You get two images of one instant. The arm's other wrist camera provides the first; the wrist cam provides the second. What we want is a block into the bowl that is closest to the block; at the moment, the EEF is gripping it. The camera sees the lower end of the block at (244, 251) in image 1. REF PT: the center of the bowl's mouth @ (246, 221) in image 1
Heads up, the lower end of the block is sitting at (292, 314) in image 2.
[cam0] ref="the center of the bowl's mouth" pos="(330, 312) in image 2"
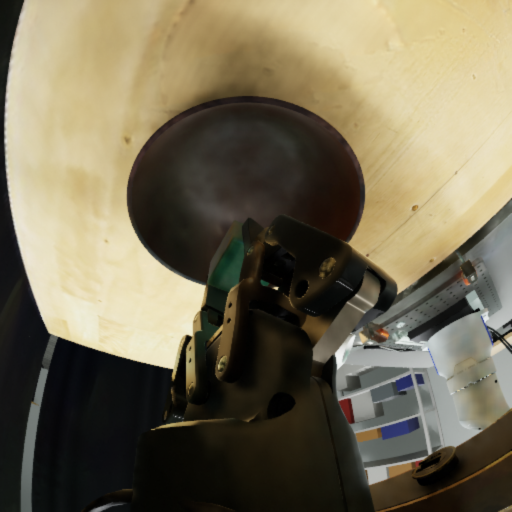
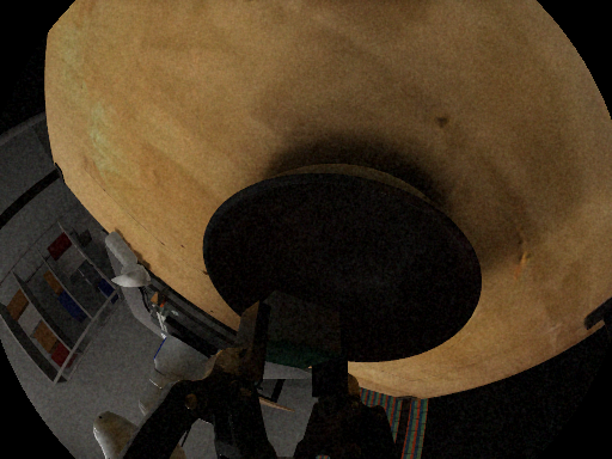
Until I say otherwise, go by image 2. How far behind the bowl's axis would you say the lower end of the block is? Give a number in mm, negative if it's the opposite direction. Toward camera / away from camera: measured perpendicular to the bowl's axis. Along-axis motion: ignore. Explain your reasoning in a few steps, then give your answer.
Image 2: leading end at (292, 314), bowl at (330, 312)
Image 1: leading end at (244, 251), bowl at (246, 221)
Let g be the gap along the axis, d the offset away from image 2's camera, and s the offset to the right in image 2
s ≈ -20.6 mm
In image 2 it looks 6.3 mm out along the axis: 0.86 g + 0.5 d + 0.04 s = 6.3
In image 1 it looks -2.2 mm across the axis (right is positive): 1.0 d + 0.08 s = -2.2
Solving: g = 8.6 mm, d = -0.6 mm
=> -0.6
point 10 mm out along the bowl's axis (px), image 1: (247, 231)
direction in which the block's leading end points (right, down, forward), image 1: [-0.07, -0.56, 0.83]
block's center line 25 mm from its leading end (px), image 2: (288, 355)
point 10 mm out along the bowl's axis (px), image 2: (326, 327)
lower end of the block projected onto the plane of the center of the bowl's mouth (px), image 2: (296, 302)
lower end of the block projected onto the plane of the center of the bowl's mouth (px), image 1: (244, 243)
